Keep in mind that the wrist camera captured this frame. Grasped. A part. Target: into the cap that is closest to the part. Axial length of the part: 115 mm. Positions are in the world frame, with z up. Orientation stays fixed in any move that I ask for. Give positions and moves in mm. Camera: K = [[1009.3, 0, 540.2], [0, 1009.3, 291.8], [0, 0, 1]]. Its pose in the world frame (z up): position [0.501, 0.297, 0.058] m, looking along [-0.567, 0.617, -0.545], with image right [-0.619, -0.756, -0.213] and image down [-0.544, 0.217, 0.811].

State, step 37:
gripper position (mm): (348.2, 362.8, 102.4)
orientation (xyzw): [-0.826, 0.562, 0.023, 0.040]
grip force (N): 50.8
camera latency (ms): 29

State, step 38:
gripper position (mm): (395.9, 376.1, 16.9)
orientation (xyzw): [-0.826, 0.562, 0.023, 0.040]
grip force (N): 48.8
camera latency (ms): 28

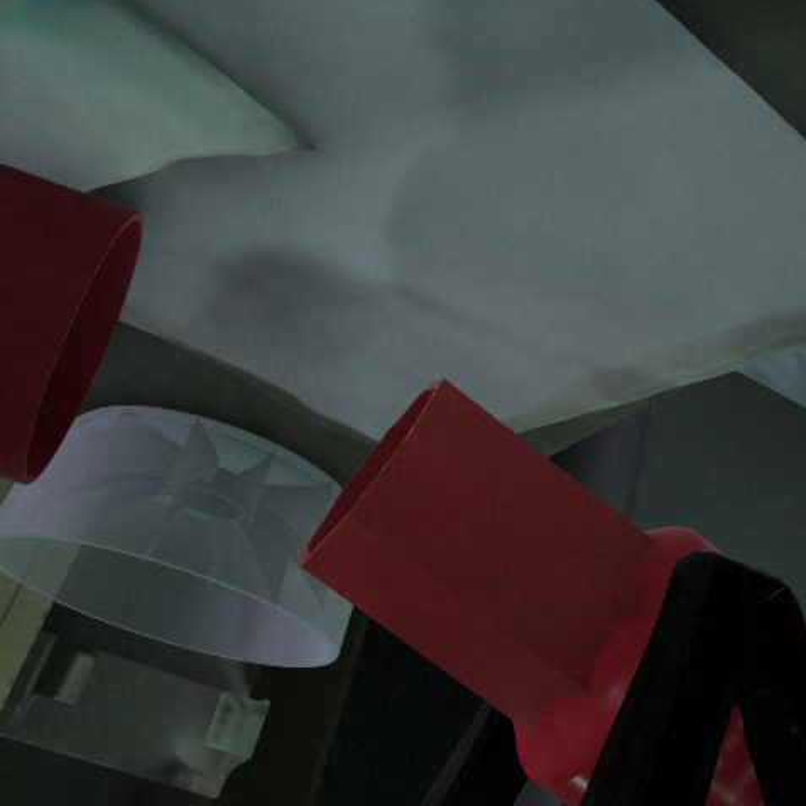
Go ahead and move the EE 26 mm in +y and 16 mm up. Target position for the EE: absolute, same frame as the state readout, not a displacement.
(395.9, 402.1, 32.9)
